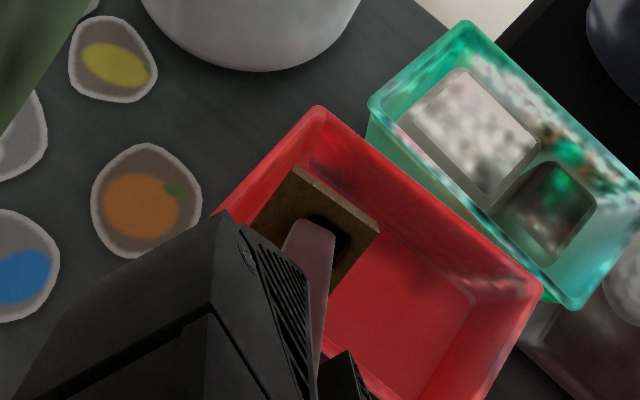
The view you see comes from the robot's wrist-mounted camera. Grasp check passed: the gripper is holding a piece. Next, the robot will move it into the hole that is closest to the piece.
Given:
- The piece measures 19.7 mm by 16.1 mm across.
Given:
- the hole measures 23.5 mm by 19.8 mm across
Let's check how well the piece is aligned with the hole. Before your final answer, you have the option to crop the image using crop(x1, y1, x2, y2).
crop(210, 170, 380, 340)
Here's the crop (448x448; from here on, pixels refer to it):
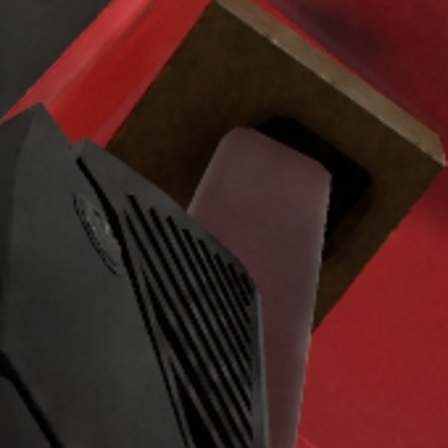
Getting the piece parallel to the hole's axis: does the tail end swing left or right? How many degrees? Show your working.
Leading end at (264, 187)
30 mm back along its center line: (246, 249)
If it were straight, that would be at (254, 251)
The difference has a component of 8.8 px left
At about 6.99 px/mm, that's 8.8 / 6.99 = 1.3 mm
Its tail end leans asin(1.3 / 30) = 2° that way, so its leading end points right
=> right, 2 degrees
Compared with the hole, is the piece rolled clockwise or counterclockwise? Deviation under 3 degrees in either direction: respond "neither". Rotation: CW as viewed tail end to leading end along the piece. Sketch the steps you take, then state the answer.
Across its leading end, its midline runs from (211, 160) to (317, 213)
Matched to the hole, that would run from (216, 152) to (312, 221)
So it's rolled about 10° counterclockwise
=> counterclockwise
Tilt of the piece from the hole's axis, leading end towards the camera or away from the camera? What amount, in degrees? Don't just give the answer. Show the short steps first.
Leading end at (264, 187)
30 mm back along its center line: (246, 249)
If it were straight, that would be at (254, 251)
The difference has a component of 0.6 px towards the camera
At about 6.6 px/mm, that's 0.6 / 6.6 = 0.1 mm
Its tail end leans asin(0.1 / 30) = 0° that way
=> 0 degrees
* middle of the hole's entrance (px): (295, 191)
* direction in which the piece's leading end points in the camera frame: [0.07, -0.22, 0.97]
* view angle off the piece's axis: 18 degrees
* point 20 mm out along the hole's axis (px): (292, 232)
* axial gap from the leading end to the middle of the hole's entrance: 0.5 mm
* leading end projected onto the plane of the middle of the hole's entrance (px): (264, 186)
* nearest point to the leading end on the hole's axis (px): (295, 192)
